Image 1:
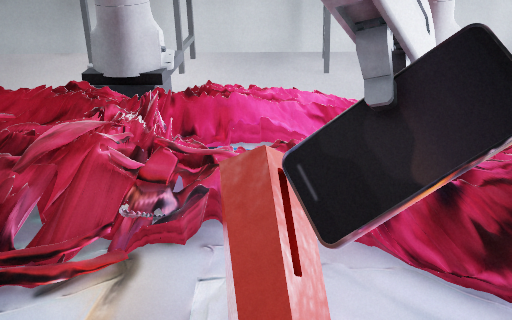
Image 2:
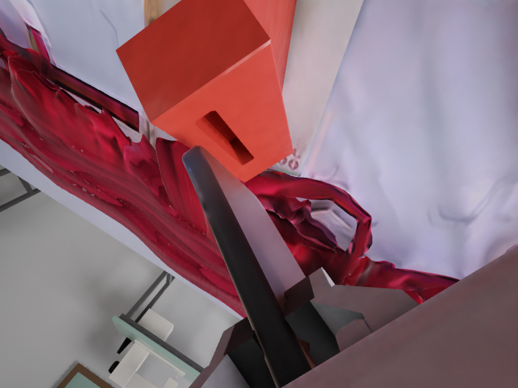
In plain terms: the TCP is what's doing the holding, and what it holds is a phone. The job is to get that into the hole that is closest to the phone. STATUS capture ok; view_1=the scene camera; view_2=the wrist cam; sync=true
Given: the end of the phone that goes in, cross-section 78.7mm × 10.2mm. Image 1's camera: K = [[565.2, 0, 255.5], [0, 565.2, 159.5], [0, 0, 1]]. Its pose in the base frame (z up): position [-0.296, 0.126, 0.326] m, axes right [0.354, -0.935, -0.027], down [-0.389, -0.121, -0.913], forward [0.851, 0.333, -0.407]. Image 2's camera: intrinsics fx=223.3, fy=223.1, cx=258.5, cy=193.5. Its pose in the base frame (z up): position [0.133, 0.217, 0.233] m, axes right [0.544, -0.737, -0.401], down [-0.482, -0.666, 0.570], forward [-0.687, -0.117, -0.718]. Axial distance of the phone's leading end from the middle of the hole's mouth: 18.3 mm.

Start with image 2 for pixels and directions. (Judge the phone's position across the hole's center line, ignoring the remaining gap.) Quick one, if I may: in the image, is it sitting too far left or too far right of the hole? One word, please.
left
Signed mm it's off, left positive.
13.2 mm
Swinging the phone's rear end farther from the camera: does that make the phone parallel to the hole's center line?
Yes
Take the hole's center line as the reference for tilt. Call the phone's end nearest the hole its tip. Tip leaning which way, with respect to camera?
Away from the camera.
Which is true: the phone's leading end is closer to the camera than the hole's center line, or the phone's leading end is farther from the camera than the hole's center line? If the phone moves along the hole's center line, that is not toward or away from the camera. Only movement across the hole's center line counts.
Closer
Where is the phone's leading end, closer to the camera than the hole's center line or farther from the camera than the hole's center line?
Closer
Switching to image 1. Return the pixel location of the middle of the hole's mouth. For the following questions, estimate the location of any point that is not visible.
x=289, y=220
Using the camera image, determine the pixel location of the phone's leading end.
x=302, y=205
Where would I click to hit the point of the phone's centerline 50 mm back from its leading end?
x=363, y=165
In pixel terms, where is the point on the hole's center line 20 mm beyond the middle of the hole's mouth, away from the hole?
x=313, y=213
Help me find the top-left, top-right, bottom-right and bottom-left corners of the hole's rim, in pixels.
x=277, y=166, x=285, y=170, x=302, y=277, x=294, y=276
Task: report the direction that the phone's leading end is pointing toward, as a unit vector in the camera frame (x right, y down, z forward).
[-0.79, 0.55, 0.28]
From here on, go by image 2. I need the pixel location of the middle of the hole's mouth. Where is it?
x=232, y=145
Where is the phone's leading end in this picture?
x=226, y=178
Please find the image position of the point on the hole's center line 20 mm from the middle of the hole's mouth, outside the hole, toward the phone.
x=246, y=171
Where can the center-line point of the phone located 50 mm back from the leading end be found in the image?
x=265, y=248
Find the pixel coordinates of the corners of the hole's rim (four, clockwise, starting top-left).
x=193, y=123, x=214, y=108, x=254, y=158, x=242, y=165
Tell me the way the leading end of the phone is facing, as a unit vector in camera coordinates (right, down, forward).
[-0.46, -0.73, 0.51]
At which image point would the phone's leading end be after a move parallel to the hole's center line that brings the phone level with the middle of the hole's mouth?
x=213, y=153
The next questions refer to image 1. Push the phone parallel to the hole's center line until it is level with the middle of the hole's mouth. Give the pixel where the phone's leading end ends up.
x=279, y=212
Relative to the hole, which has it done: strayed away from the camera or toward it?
toward
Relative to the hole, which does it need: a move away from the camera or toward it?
away
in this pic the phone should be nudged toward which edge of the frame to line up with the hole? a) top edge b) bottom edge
b
